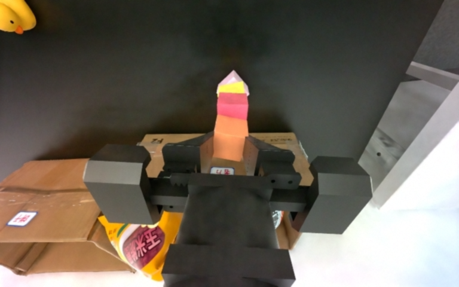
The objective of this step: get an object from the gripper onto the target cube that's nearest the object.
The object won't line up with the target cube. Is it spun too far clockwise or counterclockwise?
It's spun 11° too far clockwise.

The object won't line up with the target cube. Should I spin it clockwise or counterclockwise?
Spin it 11° counterclockwise.

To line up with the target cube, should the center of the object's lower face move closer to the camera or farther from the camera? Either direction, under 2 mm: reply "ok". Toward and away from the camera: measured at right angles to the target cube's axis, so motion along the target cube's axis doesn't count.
closer

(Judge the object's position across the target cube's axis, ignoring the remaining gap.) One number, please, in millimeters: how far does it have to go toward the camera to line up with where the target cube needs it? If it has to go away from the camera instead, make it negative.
+13 mm

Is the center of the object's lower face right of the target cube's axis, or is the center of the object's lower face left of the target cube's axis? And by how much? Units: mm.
left, 3 mm

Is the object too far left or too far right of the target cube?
left

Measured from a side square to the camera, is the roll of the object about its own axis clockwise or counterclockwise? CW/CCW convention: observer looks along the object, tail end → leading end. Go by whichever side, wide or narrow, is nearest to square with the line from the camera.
clockwise

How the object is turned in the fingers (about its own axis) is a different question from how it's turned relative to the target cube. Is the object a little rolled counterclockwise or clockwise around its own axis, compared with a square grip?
clockwise
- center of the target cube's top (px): [232, 118]
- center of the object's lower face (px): [229, 129]
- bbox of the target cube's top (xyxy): [216, 103, 248, 132]
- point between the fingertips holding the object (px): [230, 134]
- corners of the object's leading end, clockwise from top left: [217, 113], [247, 120], [239, 142], [212, 137]
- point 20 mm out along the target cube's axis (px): [232, 128]
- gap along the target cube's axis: 2 mm
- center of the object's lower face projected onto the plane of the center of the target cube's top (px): [229, 128]
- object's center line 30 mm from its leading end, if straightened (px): [228, 144]
